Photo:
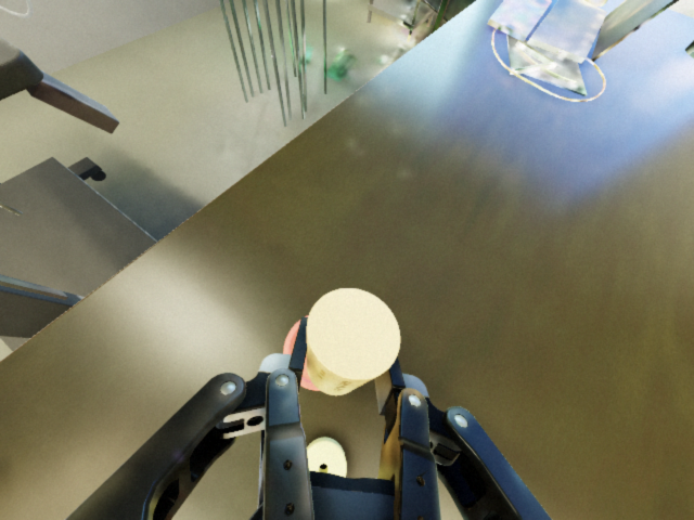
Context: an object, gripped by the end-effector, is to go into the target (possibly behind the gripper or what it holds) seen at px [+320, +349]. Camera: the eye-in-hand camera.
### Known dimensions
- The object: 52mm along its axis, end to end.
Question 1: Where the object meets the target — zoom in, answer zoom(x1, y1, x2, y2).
zoom(240, 290, 390, 440)
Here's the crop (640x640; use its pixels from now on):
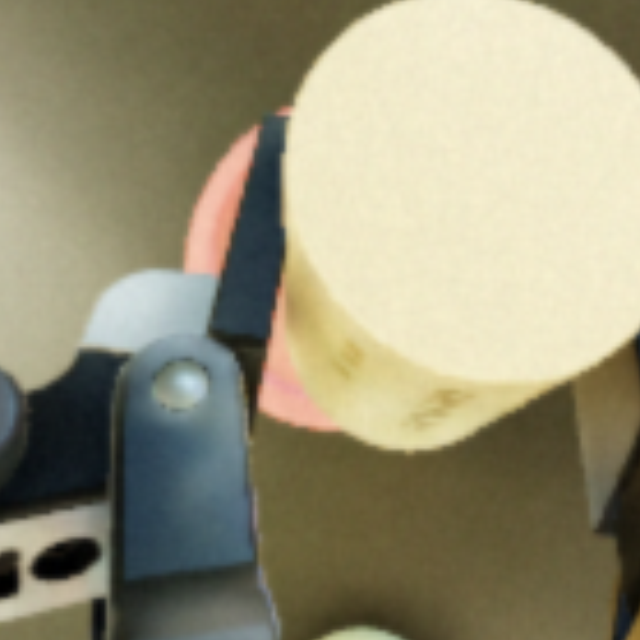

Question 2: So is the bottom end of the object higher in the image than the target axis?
no

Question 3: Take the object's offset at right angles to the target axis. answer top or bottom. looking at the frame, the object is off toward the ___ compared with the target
bottom

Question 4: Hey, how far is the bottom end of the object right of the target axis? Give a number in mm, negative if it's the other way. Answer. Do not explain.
10.0

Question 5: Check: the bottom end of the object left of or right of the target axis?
right

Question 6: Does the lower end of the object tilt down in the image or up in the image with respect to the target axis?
down
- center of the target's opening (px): (344, 252)
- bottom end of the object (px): (407, 310)
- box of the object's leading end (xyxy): [282, 189, 526, 451]
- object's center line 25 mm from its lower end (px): (441, 249)
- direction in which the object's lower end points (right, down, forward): [-0.22, 0.64, 0.73]
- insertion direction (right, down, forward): [-0.10, 0.39, 0.91]

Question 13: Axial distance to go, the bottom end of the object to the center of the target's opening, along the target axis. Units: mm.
Can't tell exactly from nearly end-on: about 12 to 31 mm. A look from the side would settle it.
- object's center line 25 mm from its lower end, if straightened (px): (418, 311)
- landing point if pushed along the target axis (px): (400, 309)
